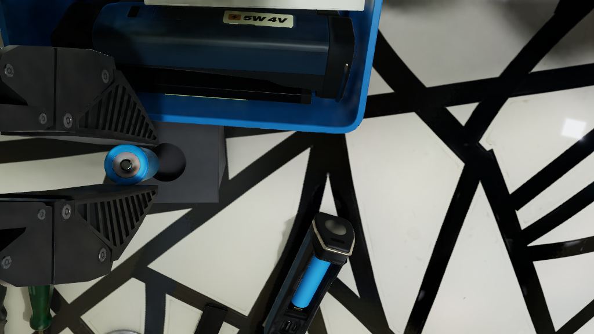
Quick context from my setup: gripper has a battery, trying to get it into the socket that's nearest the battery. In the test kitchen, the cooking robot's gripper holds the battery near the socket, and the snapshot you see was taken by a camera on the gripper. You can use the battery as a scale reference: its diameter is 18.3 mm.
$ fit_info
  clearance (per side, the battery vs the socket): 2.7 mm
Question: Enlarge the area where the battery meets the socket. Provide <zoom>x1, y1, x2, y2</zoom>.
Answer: <zoom>80, 90, 230, 240</zoom>
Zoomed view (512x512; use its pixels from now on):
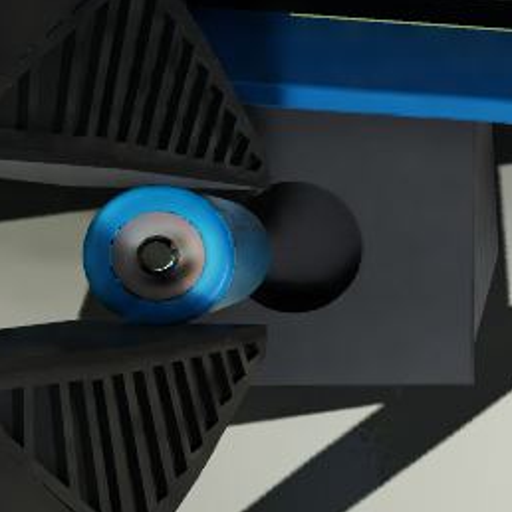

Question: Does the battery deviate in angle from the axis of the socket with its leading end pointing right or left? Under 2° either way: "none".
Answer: none

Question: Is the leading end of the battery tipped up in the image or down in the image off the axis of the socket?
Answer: Down

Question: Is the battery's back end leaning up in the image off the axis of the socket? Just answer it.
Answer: Yes

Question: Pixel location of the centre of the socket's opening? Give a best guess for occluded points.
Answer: (294, 247)

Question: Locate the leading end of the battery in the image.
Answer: (214, 252)

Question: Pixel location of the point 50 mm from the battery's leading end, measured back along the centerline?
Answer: (175, 254)

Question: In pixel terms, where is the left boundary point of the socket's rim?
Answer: (224, 248)

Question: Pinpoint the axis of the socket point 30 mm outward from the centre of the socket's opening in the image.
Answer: (280, 260)

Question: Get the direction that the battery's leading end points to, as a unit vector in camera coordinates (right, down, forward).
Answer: [-0.23, -0.01, 0.97]

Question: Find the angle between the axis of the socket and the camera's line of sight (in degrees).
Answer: 6°

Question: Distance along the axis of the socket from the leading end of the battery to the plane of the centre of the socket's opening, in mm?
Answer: Hard to tell when looking along the axis: roughly 0 to 23 mm. A side view would settle it.

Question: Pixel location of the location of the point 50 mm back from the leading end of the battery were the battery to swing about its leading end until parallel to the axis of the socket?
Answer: (169, 278)

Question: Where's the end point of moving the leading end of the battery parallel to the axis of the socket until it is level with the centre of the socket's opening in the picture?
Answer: (223, 247)
